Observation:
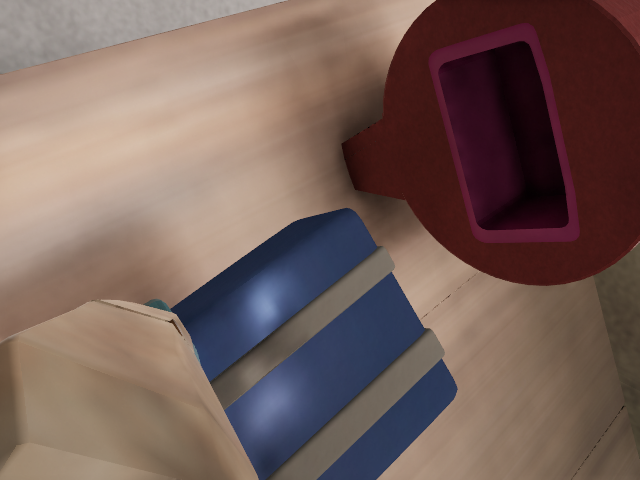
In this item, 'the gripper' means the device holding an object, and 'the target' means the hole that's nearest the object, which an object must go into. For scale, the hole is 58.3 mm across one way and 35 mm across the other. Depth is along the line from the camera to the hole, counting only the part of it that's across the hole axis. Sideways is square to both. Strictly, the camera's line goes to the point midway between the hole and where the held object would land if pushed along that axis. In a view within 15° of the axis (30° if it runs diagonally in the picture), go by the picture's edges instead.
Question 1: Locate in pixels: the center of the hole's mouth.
[502, 143]
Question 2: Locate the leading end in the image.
[379, 300]
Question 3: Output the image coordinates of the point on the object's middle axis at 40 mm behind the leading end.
[263, 397]
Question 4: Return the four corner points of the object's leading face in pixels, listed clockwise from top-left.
[297, 217], [360, 201], [469, 391], [393, 377]
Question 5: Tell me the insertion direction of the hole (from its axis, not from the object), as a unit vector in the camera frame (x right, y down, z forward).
[0.70, -0.37, 0.61]
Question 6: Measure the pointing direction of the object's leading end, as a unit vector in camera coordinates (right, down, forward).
[0.72, -0.53, 0.45]
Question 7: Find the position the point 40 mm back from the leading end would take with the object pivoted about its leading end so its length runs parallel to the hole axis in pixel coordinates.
[264, 376]
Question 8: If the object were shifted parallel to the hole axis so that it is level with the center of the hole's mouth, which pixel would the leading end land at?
[513, 210]
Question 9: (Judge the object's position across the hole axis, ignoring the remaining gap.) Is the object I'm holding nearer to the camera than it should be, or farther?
It's farther than it should be.
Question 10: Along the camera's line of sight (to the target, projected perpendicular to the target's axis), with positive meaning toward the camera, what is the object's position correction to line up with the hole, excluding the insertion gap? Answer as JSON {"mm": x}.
{"mm": 9.9}
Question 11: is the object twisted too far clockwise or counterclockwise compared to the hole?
counterclockwise
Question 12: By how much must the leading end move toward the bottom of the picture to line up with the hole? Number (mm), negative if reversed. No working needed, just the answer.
-20.1
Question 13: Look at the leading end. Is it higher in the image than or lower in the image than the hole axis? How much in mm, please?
Lower, 20.1 mm
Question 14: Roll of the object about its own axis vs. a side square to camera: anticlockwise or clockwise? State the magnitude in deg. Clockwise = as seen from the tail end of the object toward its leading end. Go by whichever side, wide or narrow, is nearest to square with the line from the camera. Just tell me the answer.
Clockwise, 21.0°
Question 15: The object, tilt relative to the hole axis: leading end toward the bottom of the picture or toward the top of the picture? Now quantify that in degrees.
Up, 6.7°
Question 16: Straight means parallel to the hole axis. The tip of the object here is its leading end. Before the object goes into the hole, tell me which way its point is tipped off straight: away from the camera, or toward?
Toward
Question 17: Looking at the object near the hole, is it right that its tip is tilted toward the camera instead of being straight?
Yes
